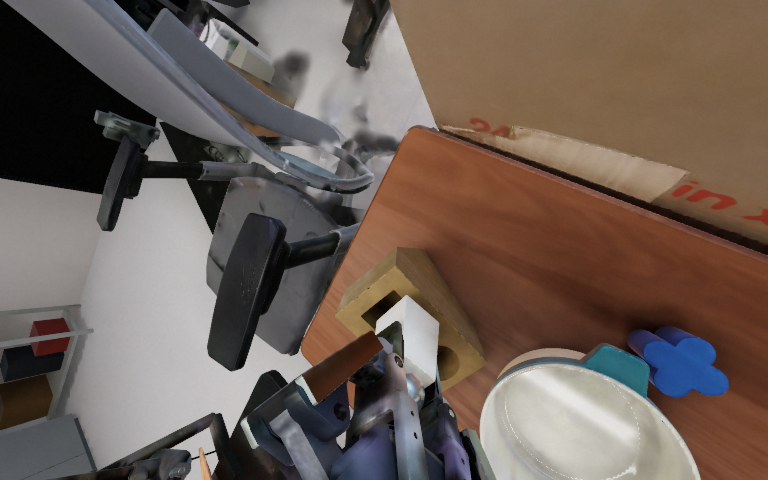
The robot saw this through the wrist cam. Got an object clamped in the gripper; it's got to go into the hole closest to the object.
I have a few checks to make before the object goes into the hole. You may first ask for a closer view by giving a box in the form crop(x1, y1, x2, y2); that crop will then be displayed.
crop(340, 240, 490, 390)
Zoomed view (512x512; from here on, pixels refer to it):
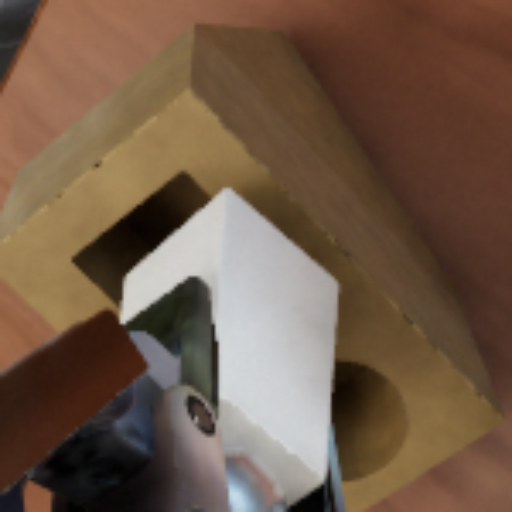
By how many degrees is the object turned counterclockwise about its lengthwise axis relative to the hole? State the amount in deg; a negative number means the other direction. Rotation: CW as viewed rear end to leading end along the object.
+5
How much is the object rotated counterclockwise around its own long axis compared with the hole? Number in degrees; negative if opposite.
+5
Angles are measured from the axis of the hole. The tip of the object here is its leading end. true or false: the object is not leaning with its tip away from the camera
true
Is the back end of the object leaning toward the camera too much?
No
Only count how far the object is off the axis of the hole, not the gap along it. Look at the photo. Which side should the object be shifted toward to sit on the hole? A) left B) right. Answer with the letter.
A
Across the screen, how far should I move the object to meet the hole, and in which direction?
12.4 mm to the left
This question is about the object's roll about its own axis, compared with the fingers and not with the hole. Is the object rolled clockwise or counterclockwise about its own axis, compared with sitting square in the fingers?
counterclockwise
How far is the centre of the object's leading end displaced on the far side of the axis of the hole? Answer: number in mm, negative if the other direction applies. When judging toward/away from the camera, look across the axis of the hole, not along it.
-1.3
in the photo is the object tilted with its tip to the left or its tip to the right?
right
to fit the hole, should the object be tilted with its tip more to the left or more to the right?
left
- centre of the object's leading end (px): x=230, y=278
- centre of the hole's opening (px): x=178, y=267
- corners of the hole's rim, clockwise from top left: x=69, y=259, x=184, y=168, x=288, y=275, x=172, y=359
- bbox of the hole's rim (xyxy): [69, 168, 288, 359]
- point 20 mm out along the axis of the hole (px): x=174, y=318
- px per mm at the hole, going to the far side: 3.7
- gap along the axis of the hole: 5.6 mm
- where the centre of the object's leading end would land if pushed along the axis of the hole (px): x=230, y=264
